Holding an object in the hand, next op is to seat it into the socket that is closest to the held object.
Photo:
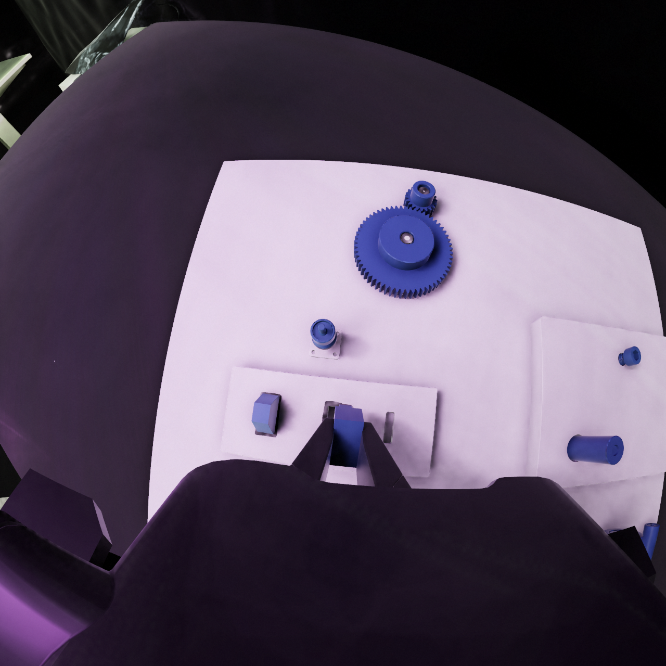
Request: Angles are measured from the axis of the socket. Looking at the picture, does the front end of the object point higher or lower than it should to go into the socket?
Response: higher

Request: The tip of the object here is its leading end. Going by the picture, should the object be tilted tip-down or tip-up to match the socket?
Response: tip-down

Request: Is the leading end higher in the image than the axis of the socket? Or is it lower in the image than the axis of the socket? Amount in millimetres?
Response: higher, 1.7 mm

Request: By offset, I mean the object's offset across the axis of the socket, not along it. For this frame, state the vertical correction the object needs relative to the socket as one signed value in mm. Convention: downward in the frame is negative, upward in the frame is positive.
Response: -1.7 mm

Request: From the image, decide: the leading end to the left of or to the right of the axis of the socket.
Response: right

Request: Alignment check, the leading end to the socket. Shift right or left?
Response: left
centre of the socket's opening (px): (335, 423)
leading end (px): (345, 420)
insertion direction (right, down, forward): [0.04, 0.25, 0.97]
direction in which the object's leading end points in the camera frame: [0.02, -0.11, 0.99]
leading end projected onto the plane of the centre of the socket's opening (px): (345, 420)
